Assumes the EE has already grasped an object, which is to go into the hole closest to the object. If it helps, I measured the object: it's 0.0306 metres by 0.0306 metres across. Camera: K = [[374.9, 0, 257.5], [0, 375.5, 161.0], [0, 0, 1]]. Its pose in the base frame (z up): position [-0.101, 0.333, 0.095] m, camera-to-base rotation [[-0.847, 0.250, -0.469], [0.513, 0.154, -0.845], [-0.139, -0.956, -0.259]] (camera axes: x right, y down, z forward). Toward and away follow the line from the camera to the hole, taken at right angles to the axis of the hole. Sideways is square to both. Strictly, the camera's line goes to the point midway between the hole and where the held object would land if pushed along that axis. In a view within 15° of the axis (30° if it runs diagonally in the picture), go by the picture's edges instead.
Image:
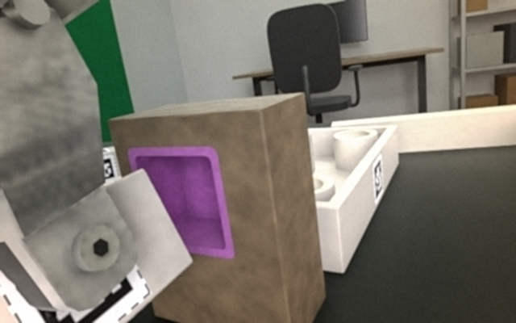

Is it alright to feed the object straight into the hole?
Not yet. Twist the object 20° clockwise, as seen from its back end. Then slide it straight in.
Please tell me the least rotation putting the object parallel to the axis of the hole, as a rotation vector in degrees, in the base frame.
[1, -1, -1]
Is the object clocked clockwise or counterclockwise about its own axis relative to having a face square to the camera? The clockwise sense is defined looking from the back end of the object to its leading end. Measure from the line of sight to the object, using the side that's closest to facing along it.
Clockwise
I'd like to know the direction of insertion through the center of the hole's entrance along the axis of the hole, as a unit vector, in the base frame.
[-0.86, -0.51, 0.00]
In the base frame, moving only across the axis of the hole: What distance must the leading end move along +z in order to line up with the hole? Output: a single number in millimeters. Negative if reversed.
0
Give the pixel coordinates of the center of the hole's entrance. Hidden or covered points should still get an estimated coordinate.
[179, 201]
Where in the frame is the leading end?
[138, 227]
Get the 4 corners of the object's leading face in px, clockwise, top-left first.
[87, 196], [144, 167], [195, 261], [132, 277]
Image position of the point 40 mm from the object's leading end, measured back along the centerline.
[2, 315]
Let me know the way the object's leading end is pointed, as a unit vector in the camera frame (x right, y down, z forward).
[0.45, -0.32, 0.83]
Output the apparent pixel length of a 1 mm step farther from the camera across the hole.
2.1
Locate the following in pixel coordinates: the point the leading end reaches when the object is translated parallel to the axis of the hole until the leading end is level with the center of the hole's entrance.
[179, 202]
